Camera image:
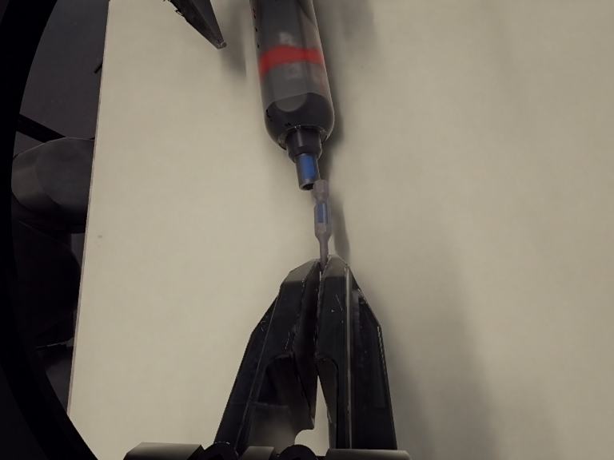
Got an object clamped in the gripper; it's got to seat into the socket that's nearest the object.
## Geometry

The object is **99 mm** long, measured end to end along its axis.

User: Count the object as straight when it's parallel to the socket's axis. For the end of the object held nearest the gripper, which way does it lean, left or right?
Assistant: left
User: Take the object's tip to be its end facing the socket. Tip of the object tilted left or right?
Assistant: Right
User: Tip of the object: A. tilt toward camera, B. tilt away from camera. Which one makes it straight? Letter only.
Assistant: A
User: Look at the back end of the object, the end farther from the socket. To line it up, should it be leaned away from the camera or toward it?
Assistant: Away
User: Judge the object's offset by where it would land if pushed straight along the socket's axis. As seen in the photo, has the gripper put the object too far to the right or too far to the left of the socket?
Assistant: It has put it too far to the right.
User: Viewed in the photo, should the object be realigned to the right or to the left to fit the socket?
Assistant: Left
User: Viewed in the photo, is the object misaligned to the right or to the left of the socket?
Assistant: Right
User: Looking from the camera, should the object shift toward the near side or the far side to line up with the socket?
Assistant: Far side
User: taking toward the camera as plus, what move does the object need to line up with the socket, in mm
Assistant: -4.9 mm
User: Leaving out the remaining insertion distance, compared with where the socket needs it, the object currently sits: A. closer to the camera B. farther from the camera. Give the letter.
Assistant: A
